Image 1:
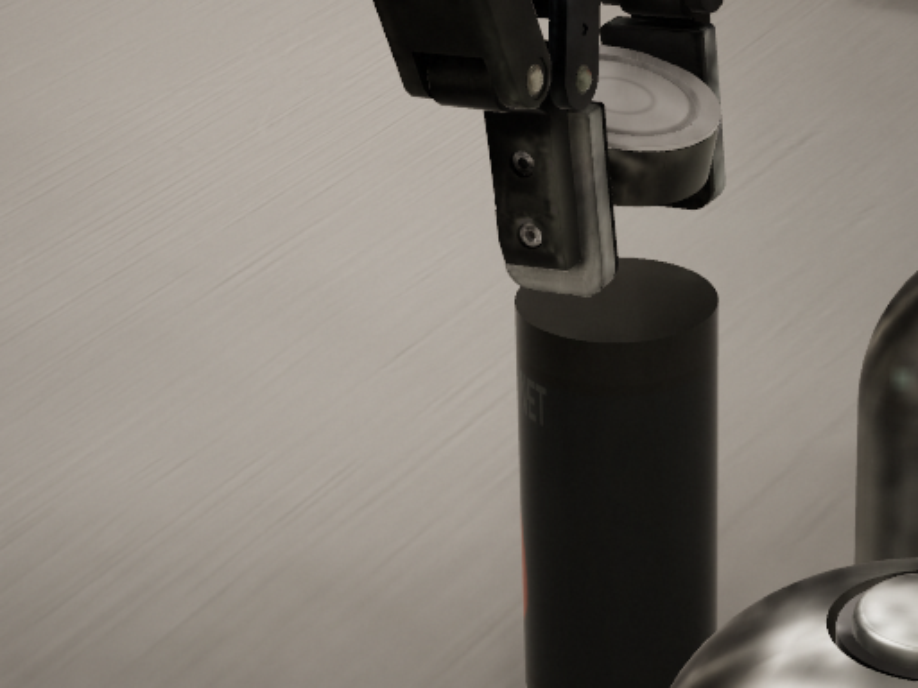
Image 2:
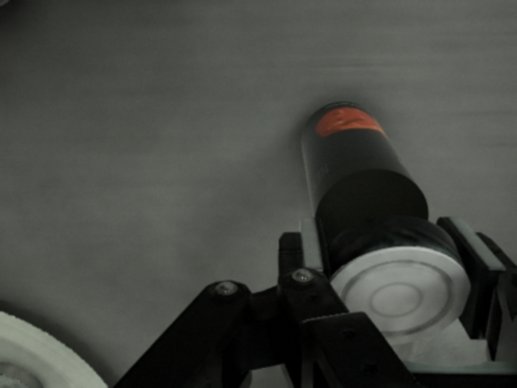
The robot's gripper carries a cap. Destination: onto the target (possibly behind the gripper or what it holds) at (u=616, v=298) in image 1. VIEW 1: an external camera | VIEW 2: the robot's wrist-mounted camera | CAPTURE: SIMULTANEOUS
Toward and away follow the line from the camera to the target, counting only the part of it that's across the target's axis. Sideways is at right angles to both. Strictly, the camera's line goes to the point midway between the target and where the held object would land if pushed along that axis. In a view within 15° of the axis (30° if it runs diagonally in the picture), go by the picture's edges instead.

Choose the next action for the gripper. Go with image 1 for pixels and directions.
Swing the cap's back end 11 deg to the left and 6 deg further from the camera, pivoting on its leading end. Shift the cap 2 mm to the right. Then push it straight on.
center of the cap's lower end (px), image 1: [606, 153]
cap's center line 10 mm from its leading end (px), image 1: [615, 107]
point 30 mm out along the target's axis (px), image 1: [614, 157]
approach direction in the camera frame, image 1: [0.03, 0.90, 0.43]
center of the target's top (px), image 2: [371, 221]
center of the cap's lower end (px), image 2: [387, 267]
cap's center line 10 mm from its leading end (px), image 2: [393, 293]
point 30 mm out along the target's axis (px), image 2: [389, 269]
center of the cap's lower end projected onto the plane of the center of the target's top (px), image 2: [368, 217]
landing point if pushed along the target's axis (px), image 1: [607, 299]
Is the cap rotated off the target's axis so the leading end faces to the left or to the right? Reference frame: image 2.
right
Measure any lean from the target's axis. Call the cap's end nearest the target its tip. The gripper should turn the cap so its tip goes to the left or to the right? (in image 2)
So the tip goes to the left.
